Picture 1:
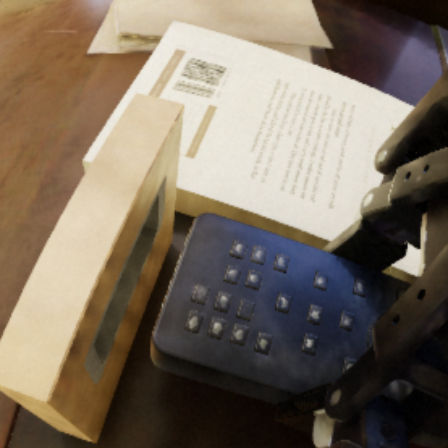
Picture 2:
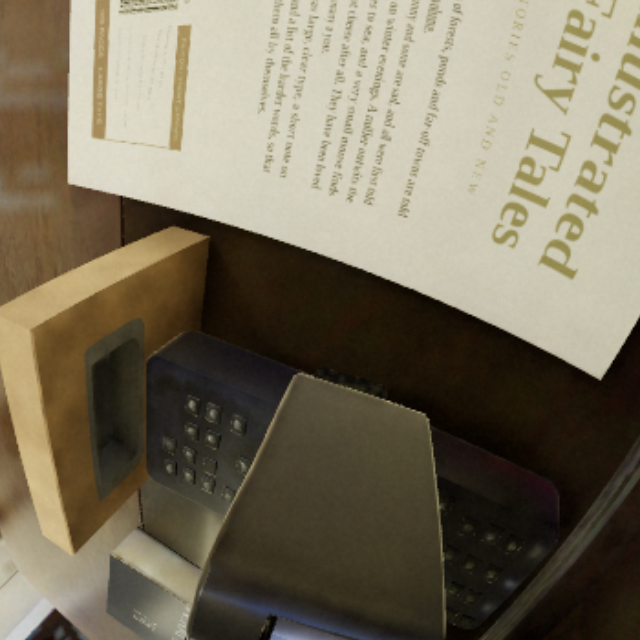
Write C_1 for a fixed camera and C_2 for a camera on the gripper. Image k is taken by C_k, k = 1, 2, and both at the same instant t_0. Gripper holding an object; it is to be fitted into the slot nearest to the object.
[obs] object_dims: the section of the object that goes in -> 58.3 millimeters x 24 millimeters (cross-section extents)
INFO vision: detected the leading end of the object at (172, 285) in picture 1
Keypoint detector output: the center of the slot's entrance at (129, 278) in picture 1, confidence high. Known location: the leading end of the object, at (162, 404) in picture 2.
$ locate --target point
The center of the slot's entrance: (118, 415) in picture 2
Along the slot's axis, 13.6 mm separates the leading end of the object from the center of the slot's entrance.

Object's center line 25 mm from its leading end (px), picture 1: (237, 306)
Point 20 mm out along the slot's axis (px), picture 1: (185, 295)
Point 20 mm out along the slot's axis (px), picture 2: (161, 438)
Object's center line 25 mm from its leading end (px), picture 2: (222, 432)
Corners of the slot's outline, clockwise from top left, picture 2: (90, 366), (139, 332), (139, 452), (101, 488)
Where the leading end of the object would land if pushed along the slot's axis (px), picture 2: (132, 390)
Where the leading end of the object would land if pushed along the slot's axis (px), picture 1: (136, 275)
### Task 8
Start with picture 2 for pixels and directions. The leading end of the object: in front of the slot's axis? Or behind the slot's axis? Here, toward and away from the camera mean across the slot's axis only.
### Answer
Behind
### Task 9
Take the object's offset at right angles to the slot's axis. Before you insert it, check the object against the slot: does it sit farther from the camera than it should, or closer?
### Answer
Farther
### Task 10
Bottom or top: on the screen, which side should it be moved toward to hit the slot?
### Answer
bottom
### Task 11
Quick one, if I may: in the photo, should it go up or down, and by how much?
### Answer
Down, 10.8 mm
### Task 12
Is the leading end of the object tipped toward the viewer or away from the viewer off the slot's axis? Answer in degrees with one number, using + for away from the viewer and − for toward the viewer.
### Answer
0
